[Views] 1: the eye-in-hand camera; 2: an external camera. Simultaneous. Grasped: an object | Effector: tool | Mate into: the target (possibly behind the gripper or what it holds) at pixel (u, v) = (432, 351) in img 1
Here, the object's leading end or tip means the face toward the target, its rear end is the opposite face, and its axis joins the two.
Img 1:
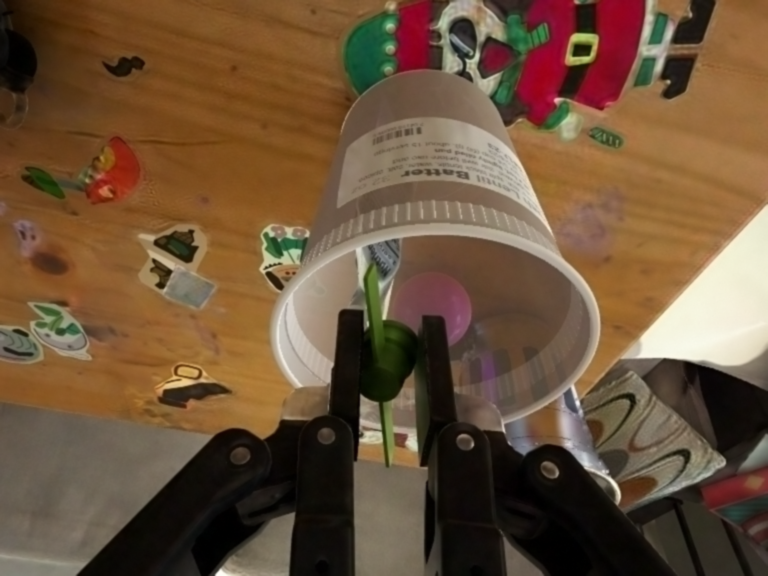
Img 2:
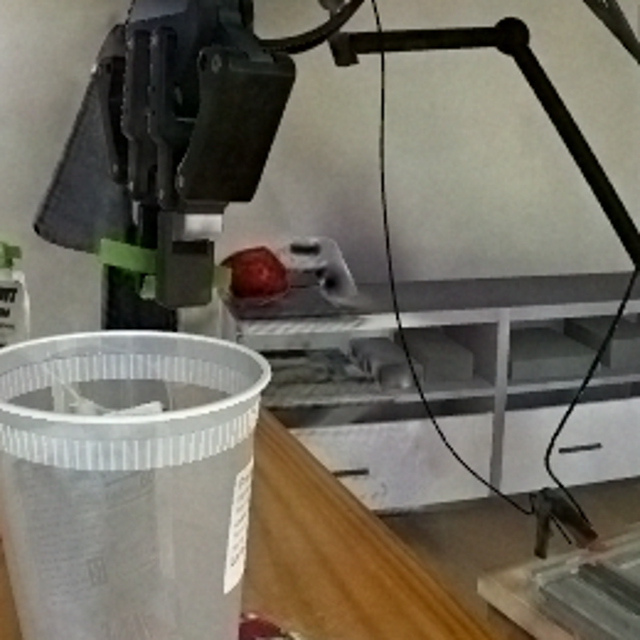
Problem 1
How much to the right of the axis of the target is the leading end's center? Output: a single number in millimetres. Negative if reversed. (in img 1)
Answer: -13.7
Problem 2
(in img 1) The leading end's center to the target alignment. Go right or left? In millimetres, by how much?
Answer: Right, 13.7 mm
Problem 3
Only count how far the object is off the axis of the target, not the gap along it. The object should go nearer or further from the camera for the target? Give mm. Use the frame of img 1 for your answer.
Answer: Further, 28.7 mm.
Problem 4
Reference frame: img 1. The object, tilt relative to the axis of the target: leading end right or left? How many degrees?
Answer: Right, 9.2°
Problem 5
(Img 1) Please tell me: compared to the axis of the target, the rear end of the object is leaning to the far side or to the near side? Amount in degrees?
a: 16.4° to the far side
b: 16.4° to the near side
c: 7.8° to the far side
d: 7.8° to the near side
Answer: b
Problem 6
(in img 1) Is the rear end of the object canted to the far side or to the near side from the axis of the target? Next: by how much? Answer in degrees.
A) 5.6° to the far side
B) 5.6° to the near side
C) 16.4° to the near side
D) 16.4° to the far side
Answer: C
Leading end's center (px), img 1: (390, 344)
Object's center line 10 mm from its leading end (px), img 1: (384, 363)
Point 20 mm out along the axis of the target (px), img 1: (434, 398)
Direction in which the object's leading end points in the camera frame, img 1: [0.19, -0.48, 0.85]
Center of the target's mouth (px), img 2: (117, 367)
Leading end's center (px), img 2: (163, 300)
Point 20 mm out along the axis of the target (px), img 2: (115, 315)
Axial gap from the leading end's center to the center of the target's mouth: 19.8 mm
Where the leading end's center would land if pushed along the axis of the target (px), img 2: (164, 348)
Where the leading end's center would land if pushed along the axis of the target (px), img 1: (391, 297)
